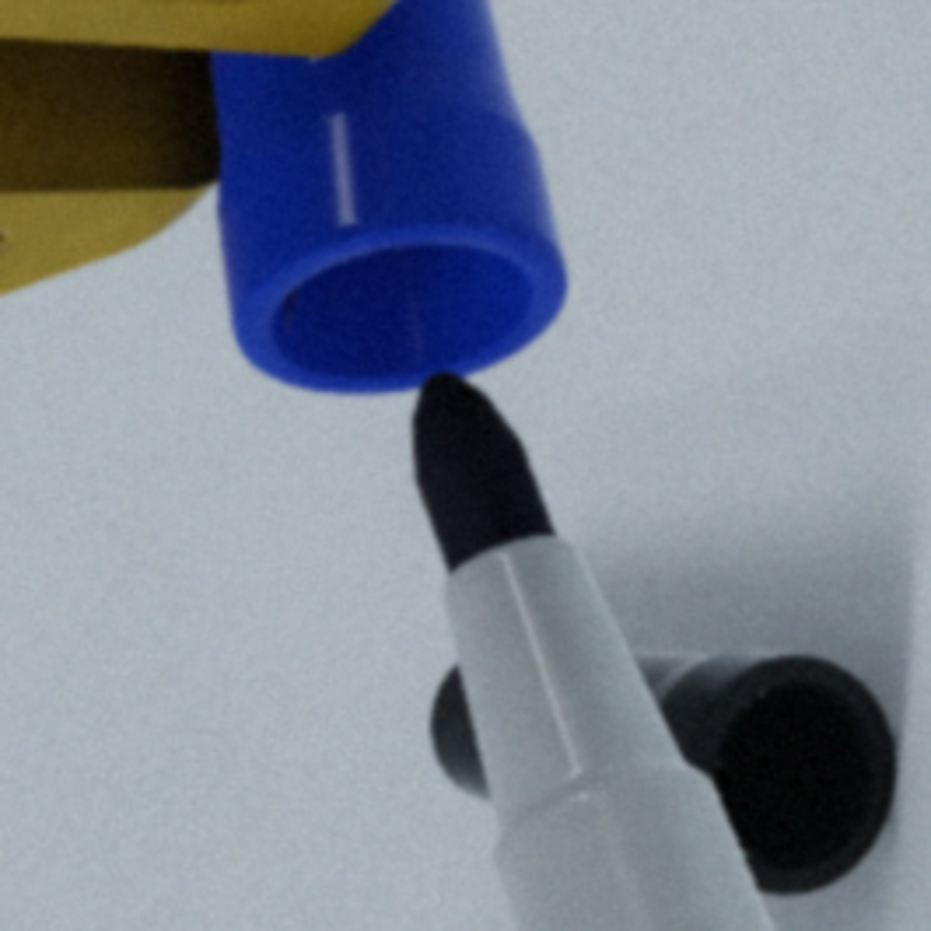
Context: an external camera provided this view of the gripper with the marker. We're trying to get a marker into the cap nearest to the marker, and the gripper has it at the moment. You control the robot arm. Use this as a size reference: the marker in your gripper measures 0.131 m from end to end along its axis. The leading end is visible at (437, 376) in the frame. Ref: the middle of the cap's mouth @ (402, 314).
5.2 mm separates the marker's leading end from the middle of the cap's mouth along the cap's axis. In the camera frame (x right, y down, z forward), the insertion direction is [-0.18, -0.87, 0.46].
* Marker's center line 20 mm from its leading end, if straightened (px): (519, 822)
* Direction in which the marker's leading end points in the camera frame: [-0.34, -0.88, 0.34]

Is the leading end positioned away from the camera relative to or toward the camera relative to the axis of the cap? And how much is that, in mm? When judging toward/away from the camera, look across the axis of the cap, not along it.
Toward, 3.8 mm

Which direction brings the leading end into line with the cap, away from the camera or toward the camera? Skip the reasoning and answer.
Away

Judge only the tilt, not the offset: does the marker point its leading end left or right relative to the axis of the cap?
Left

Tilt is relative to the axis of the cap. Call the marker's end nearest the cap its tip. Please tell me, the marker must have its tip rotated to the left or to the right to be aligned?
To the right.

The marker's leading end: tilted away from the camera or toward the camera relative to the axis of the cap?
Toward

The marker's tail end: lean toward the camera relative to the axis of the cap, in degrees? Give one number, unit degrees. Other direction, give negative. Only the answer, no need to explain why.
-7
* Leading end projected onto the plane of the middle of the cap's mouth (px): (416, 264)
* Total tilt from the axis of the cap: 12°
